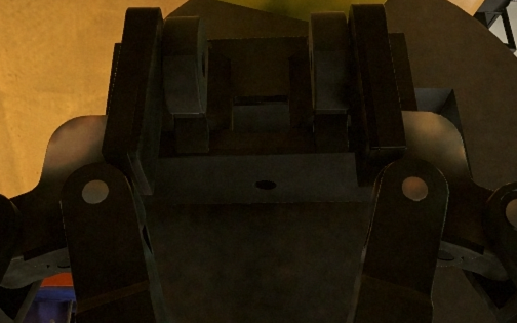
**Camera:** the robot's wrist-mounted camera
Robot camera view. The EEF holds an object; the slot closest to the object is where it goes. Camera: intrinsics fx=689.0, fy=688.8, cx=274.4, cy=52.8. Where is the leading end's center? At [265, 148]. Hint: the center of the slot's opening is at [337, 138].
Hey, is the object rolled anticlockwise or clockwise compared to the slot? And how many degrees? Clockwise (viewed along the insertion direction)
0°
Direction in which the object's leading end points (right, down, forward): [0.03, 0.57, 0.82]
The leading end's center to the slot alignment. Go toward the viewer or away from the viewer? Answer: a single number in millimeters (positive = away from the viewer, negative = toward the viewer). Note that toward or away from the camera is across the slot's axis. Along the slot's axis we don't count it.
10.5
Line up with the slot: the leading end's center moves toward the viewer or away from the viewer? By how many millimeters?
Away, 10.5 mm
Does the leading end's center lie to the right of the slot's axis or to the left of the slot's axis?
Left
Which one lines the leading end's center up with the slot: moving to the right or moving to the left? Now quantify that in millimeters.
Right, 19.9 mm
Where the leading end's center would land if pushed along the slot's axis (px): [264, 154]
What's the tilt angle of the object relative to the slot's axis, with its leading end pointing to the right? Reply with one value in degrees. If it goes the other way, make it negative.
6
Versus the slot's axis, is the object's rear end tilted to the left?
Yes
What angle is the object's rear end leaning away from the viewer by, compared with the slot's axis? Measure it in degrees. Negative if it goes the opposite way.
-1
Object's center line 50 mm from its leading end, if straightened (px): [278, 48]
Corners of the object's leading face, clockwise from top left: [137, 101], [391, 91], [407, 200], [126, 210]
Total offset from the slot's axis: 22.5 mm
